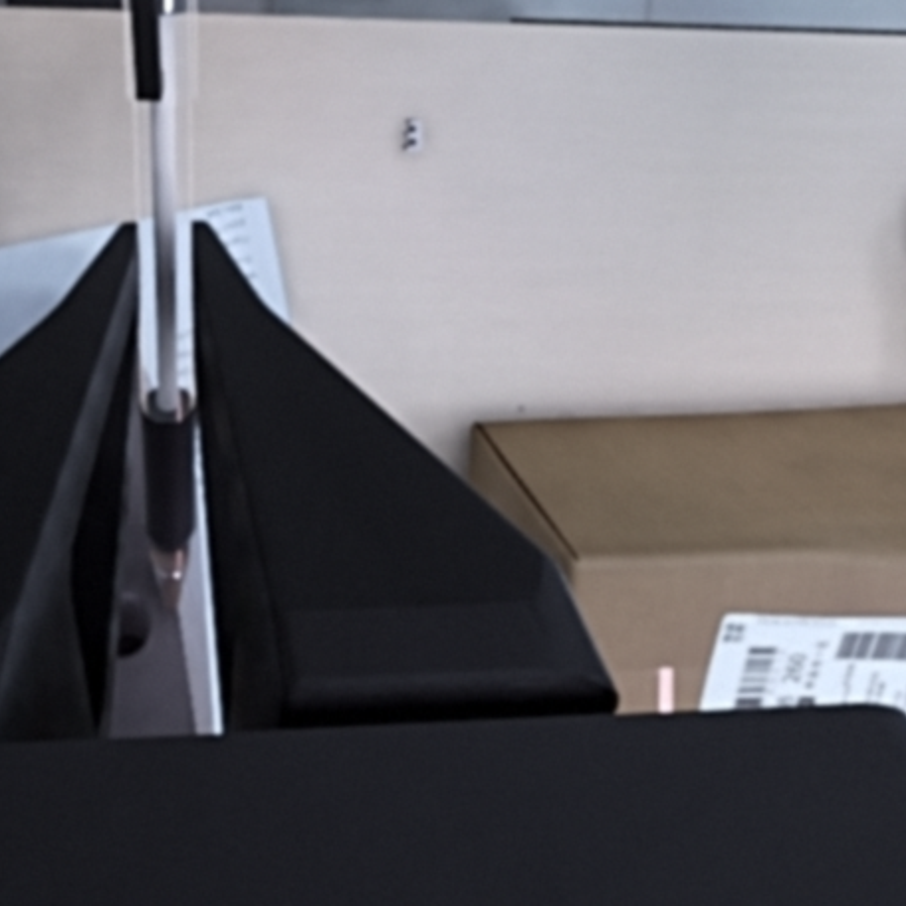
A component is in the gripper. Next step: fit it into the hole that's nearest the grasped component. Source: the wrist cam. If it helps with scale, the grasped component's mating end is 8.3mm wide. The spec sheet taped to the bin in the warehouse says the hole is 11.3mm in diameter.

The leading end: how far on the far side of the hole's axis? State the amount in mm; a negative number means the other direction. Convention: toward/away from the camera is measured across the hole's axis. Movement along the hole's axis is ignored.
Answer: 0.1

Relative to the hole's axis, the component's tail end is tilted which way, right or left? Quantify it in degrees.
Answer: 1° left

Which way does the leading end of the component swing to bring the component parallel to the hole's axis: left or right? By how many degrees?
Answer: 1° left

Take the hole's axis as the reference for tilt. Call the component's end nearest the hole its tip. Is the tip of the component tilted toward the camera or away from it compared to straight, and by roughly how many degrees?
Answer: Toward the camera, 13°

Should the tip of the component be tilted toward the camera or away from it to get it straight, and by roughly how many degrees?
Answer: Away from the camera, 13°
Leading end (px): (172, 615)
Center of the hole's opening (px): (124, 623)
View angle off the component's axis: 36°
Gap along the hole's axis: 1.4 mm
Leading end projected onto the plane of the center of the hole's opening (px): (172, 618)
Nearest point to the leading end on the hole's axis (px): (124, 620)
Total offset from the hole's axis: 9.9 mm
